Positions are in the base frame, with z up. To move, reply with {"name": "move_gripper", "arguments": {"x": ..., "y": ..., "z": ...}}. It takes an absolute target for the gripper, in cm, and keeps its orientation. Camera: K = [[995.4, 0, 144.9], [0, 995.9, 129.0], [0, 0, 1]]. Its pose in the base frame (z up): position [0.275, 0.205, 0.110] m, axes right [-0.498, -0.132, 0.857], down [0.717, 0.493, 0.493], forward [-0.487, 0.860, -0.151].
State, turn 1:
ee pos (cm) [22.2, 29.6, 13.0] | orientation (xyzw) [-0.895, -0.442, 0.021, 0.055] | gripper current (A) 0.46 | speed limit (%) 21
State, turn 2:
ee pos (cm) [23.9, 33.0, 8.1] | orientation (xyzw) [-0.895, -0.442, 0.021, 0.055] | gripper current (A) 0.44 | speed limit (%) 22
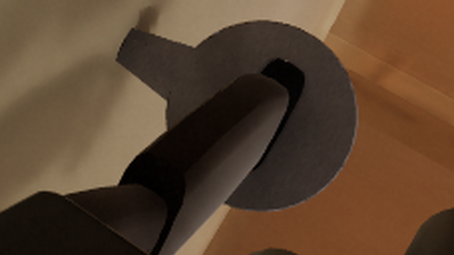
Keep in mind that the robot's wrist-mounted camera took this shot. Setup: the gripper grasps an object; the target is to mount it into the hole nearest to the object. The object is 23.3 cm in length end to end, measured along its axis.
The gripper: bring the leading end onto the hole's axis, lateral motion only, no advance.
{"name": "move_gripper", "arguments": {"x": 23.8, "y": 32.9, "z": 8.2}}
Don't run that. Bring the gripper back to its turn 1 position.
{"name": "move_gripper", "arguments": {"x": 22.2, "y": 29.6, "z": 13.0}}
